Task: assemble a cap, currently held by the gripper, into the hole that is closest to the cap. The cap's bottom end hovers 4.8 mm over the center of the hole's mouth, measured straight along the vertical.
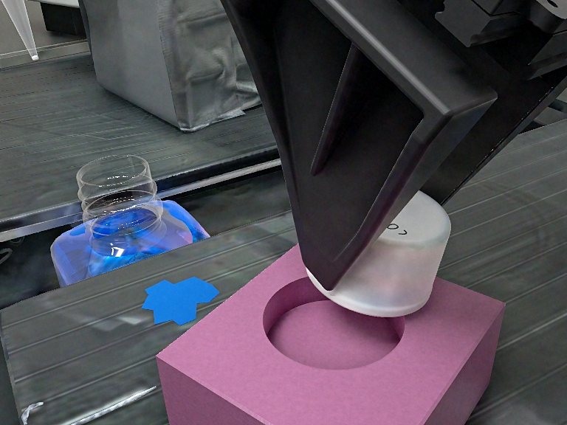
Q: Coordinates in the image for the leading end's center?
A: [367, 273]
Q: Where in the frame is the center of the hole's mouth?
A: [333, 316]
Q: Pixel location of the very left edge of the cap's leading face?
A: [305, 261]
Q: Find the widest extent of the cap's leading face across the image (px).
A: 129 px
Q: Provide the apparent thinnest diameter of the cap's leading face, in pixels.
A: 74 px
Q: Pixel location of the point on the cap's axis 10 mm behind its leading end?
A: [375, 248]
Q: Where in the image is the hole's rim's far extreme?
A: [336, 273]
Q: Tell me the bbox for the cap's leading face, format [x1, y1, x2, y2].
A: [305, 236, 430, 317]
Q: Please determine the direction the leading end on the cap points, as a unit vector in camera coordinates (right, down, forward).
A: [-0.17, 0.83, 0.53]
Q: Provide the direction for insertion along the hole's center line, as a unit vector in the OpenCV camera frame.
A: [0.03, 0.85, 0.53]
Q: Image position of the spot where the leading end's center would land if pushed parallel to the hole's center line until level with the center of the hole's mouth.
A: [366, 285]
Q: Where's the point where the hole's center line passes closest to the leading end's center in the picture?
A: [333, 304]
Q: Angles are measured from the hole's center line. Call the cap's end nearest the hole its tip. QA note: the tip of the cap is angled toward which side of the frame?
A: Left
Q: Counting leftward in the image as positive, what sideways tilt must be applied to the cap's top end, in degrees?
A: 11°
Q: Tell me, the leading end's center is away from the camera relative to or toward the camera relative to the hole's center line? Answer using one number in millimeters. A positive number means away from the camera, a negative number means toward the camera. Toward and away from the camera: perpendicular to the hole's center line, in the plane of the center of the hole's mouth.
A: 16
